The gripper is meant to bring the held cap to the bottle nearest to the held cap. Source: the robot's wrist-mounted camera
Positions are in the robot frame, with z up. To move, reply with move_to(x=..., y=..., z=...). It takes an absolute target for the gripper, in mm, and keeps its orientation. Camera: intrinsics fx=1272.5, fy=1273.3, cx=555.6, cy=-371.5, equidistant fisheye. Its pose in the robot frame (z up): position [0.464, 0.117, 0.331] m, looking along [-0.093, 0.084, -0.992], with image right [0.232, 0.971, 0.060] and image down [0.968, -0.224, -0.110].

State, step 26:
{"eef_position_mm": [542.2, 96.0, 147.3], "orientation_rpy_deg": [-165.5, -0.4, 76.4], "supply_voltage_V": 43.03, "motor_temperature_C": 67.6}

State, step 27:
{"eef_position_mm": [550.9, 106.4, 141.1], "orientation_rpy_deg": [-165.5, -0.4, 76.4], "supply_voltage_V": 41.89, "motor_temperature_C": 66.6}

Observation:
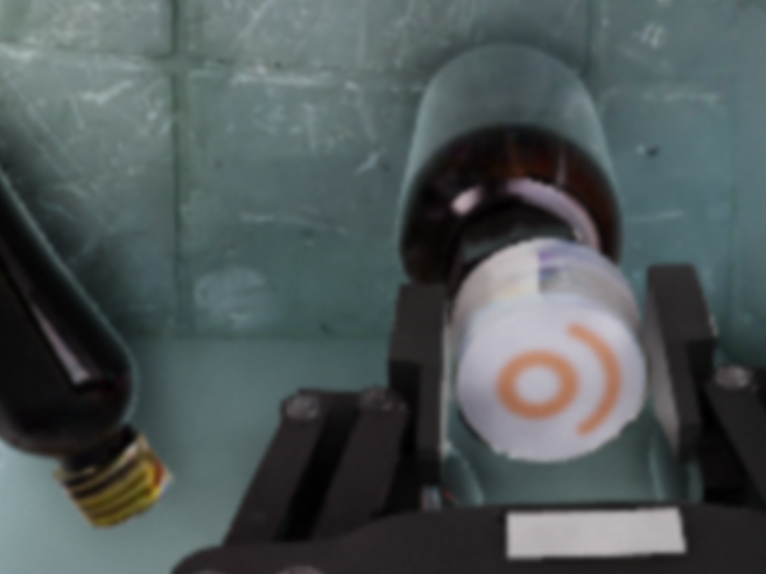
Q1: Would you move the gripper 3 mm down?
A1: move_to(x=550.9, y=106.4, z=138.1)
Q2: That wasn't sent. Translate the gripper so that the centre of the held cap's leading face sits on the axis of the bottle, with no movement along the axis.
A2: move_to(x=552.4, y=103.5, z=141.1)
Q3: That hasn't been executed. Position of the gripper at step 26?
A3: [542.2, 96.0, 147.3]
